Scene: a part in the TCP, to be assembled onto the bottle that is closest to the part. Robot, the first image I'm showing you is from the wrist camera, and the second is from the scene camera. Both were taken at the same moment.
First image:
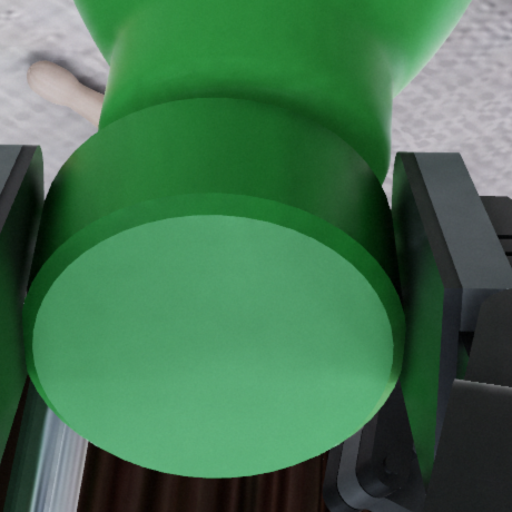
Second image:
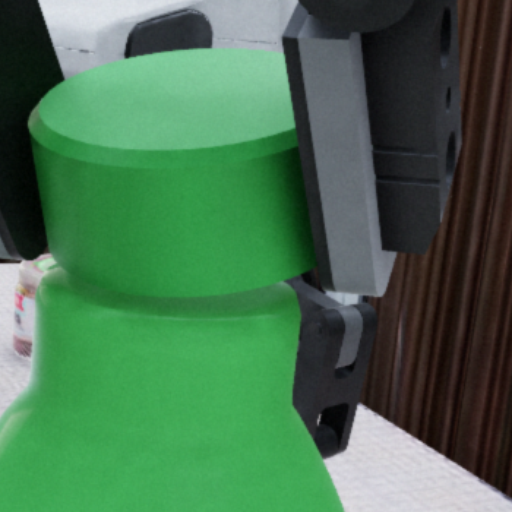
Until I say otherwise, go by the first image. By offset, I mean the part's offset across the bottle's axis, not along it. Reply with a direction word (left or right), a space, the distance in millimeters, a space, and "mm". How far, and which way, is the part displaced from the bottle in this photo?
left 2 mm
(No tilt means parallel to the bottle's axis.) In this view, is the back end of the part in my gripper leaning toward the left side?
No
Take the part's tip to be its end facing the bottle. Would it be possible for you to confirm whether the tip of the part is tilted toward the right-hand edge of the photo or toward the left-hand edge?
It is tilted toward the left-hand edge.
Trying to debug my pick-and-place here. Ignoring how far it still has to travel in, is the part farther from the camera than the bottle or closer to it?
Farther
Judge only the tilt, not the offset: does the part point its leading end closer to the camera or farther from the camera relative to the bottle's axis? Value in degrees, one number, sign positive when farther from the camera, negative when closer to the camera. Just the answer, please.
+16
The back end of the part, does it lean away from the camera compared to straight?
No
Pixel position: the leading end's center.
(217, 242)
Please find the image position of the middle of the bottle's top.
(241, 166)
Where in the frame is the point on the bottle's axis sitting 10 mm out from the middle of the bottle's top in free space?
(233, 240)
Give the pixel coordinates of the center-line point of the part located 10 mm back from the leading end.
(214, 304)
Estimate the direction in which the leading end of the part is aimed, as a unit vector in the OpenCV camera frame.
[0.01, -0.52, 0.85]
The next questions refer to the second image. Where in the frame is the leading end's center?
(203, 221)
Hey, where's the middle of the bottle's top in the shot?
(171, 283)
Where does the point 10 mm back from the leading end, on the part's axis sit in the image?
(196, 150)
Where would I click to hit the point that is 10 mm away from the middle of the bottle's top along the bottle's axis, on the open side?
(178, 207)
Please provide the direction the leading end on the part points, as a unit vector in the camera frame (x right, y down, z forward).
[0.05, 0.89, 0.46]
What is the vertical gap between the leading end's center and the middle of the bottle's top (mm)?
8
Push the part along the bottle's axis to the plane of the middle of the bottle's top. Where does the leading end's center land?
(198, 279)
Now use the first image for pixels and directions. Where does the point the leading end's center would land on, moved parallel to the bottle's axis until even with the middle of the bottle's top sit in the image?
(224, 186)
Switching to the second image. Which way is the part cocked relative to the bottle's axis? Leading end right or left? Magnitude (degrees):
10° right
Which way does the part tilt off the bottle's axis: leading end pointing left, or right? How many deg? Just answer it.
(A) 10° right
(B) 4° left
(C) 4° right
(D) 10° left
A
